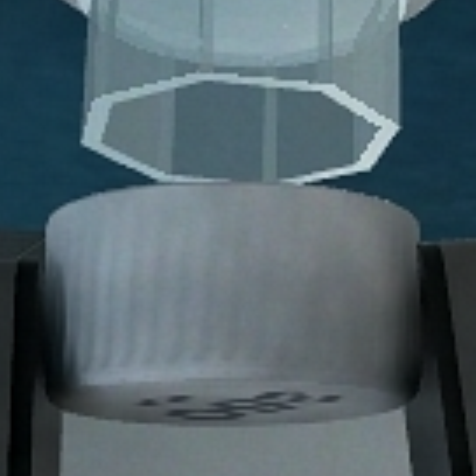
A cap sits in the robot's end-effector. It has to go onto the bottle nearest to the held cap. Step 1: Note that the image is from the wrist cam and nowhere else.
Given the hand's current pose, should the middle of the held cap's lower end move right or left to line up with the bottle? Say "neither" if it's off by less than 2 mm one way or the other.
neither

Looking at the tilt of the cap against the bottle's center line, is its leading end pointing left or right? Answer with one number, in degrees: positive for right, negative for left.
-0.7

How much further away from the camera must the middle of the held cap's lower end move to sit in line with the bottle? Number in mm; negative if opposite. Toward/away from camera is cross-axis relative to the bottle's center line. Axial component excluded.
-10.1

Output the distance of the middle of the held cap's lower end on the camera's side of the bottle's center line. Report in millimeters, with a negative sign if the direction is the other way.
-10.1

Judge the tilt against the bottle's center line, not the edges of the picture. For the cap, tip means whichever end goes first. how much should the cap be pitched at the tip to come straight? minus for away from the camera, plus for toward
-4.9°

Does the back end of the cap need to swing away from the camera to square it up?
No
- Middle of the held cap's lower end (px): (236, 226)
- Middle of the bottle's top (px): (239, 135)
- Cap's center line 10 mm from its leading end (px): (234, 349)
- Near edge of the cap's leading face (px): (237, 179)
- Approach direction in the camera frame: [-0.03, -0.94, 0.33]
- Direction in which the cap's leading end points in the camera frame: [-0.03, -0.97, 0.24]
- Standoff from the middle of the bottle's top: 4.0 mm
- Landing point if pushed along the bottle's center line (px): (237, 180)
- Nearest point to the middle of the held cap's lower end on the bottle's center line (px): (238, 184)
